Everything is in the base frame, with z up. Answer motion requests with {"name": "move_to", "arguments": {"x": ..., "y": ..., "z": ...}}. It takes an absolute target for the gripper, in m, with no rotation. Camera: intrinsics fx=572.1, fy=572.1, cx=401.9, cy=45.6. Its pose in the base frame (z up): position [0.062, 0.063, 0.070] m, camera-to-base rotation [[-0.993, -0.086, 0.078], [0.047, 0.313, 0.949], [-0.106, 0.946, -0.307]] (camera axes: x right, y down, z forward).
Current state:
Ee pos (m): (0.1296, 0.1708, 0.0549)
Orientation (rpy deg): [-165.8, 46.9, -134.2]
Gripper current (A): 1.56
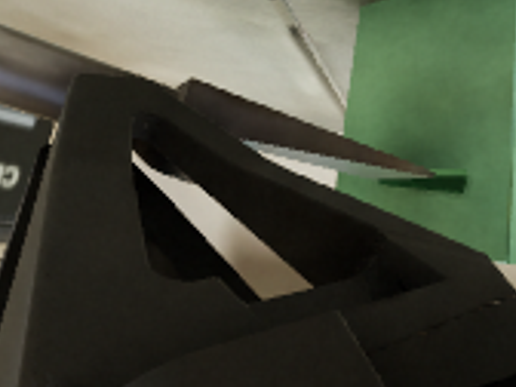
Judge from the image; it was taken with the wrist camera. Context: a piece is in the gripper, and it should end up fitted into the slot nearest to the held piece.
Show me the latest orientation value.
[-165.8, 46.9, -134.2]
